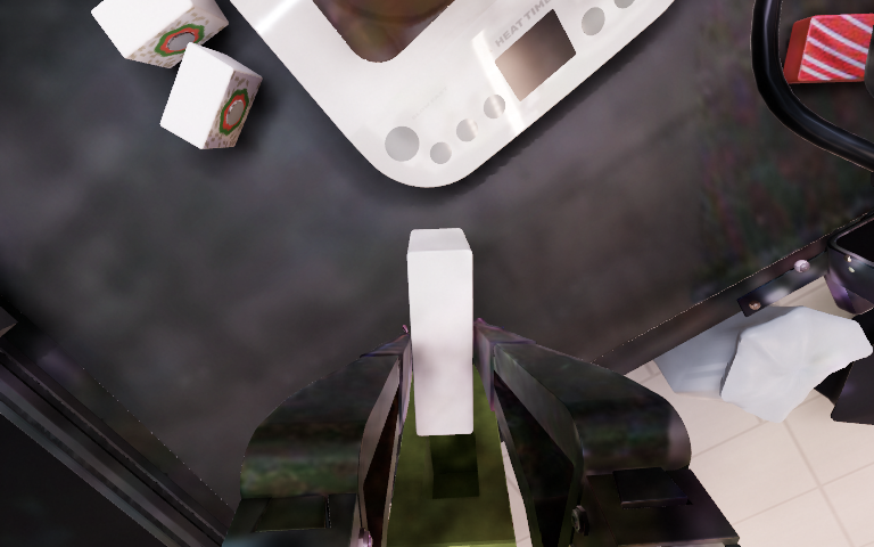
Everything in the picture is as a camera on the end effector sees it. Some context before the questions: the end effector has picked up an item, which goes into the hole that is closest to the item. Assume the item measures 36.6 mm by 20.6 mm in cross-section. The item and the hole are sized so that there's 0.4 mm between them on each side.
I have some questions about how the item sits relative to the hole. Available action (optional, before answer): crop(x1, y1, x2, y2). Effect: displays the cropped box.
crop(210, 97, 660, 547)
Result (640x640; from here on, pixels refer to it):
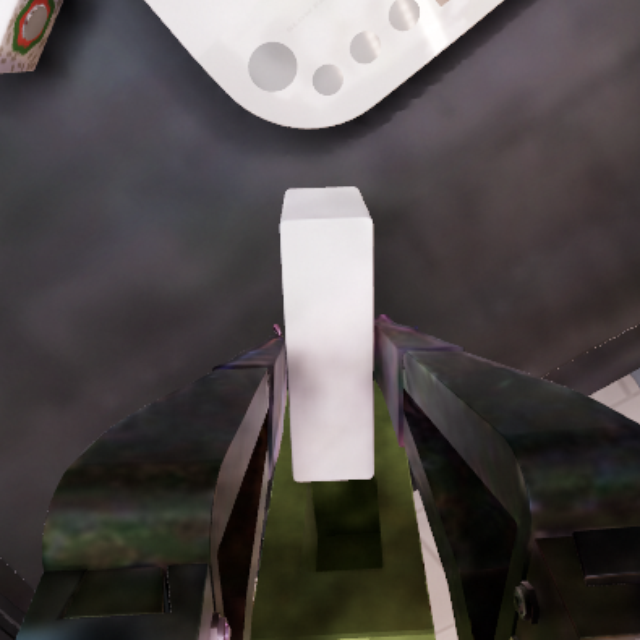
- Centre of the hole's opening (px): (341, 515)
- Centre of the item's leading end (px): (330, 438)
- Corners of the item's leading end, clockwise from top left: (295, 404), (361, 402), (374, 479), (293, 483)
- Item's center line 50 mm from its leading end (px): (325, 271)
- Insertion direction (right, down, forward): [0.12, 0.94, 0.32]
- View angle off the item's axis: 55 degrees
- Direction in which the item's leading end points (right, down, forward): [0.03, 0.96, 0.29]
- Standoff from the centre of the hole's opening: 22.3 mm
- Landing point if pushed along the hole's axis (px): (339, 501)
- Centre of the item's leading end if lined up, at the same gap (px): (333, 450)

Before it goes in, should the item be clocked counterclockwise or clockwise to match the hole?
clockwise

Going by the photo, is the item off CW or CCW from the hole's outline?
It's off 4° CCW.

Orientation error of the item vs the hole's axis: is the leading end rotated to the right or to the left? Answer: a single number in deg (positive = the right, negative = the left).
-5

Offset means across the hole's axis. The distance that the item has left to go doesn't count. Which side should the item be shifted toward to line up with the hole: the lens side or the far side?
the lens side

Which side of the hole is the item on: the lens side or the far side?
the far side

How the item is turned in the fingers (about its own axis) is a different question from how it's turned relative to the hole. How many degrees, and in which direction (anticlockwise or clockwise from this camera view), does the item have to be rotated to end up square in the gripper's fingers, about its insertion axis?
2°, anticlockwise

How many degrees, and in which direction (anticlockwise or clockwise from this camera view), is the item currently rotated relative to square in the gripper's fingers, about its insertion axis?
2°, clockwise

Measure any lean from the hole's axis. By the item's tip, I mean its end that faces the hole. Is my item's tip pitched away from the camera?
No.

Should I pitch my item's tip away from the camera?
Yes.
